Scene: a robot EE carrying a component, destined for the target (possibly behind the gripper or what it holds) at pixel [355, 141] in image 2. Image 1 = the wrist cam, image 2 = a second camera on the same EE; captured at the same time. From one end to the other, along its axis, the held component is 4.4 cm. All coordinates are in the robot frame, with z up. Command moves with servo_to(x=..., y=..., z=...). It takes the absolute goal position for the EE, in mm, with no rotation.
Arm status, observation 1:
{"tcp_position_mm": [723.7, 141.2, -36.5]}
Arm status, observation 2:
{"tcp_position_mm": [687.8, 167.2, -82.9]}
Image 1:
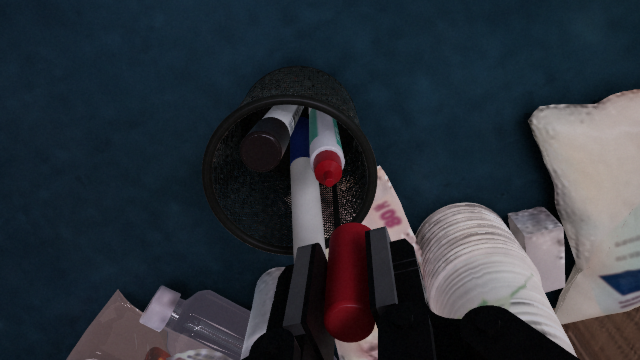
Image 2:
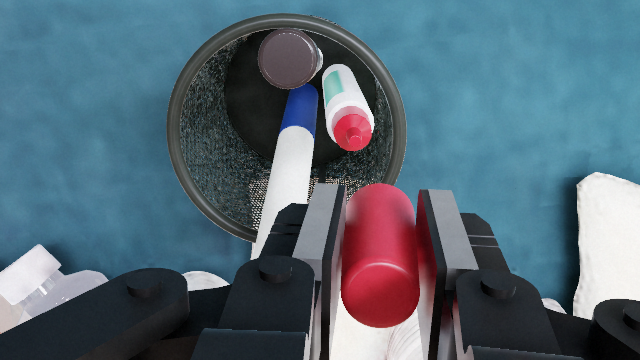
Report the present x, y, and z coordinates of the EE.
[687.8, 167.2, -82.9]
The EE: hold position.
servo_to(x=687.8, y=167.2, z=-82.9)
